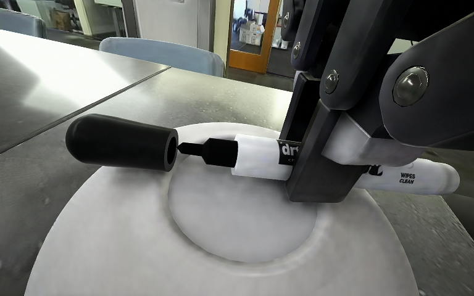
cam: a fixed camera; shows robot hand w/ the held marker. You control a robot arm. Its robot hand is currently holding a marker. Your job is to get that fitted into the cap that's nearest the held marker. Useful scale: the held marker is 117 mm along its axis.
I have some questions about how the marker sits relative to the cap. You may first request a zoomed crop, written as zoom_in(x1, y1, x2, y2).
zoom_in(130, 80, 270, 220)
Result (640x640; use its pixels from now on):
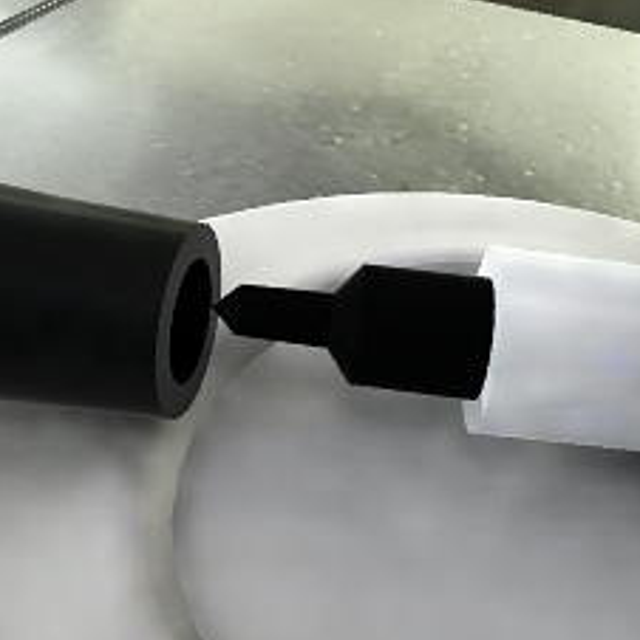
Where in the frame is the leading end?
[211, 306]
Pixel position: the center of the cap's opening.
[191, 321]
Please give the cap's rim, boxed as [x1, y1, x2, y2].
[169, 258, 211, 384]
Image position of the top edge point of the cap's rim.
[202, 257]
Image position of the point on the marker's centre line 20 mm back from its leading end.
[468, 337]
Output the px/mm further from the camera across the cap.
3.5
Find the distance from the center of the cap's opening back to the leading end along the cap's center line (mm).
3.0
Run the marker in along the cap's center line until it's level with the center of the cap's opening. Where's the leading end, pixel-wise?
[172, 300]
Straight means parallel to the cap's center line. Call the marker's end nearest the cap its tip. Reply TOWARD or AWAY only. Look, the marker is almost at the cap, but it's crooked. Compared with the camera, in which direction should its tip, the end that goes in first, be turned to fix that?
AWAY
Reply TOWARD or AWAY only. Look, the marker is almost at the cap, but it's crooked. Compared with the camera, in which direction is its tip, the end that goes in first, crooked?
TOWARD
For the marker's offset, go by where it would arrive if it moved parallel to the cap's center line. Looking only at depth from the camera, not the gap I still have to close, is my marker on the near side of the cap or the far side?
It's on the near side.
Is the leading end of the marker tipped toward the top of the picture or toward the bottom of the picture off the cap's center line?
Down
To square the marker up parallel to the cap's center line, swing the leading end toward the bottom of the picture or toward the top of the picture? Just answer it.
Up
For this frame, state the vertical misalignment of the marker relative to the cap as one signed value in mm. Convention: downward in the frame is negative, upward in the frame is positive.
+1.4 mm
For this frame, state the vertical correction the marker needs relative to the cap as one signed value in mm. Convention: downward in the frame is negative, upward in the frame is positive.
-1.4 mm
